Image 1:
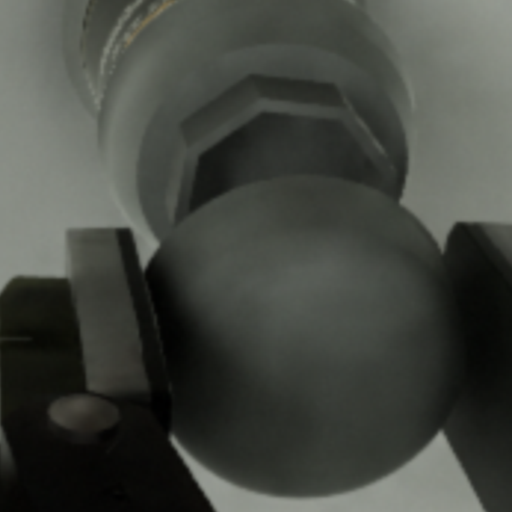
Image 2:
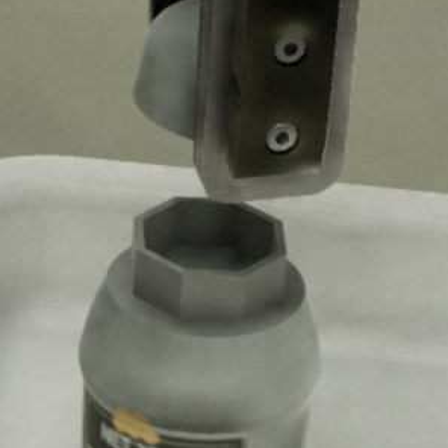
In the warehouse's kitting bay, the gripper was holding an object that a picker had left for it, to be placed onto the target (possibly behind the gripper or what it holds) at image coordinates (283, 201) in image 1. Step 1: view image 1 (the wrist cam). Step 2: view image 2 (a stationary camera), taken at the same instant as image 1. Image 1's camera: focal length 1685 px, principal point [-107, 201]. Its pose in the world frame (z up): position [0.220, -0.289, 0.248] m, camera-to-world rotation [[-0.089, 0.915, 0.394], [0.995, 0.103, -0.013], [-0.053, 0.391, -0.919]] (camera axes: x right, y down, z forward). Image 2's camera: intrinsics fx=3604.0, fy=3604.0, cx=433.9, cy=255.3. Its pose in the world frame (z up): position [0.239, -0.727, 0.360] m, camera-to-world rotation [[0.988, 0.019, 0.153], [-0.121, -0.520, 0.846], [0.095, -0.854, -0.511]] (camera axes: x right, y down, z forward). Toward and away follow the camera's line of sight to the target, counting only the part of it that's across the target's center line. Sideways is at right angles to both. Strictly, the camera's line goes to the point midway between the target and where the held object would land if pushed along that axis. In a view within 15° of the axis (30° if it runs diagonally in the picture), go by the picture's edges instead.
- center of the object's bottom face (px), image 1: [291, 320]
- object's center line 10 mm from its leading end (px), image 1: [310, 373]
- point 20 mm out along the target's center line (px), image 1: [315, 278]
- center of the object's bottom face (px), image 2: [235, 99]
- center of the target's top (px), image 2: [209, 235]
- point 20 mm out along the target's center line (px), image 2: [218, 123]
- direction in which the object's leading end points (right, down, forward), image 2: [-0.12, 0.86, 0.49]
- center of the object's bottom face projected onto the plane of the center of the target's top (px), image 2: [224, 245]
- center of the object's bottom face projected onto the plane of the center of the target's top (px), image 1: [253, 215]
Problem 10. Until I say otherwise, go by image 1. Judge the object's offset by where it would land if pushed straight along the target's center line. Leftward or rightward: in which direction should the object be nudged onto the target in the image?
Rightward
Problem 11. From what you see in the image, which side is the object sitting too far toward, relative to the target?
The left
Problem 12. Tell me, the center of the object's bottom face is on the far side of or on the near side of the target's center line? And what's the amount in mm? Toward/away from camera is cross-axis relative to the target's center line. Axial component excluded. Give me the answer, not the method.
0.4 mm to the far side
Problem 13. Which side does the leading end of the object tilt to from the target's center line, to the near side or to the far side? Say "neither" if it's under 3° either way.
neither
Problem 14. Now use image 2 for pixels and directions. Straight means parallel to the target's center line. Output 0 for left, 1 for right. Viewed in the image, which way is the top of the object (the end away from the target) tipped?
1
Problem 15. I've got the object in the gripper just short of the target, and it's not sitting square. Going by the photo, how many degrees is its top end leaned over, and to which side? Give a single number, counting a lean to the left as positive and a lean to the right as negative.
-2°
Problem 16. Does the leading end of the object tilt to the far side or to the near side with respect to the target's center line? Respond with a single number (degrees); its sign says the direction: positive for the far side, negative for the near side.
-1
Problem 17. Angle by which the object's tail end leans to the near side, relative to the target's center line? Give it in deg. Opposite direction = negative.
-1
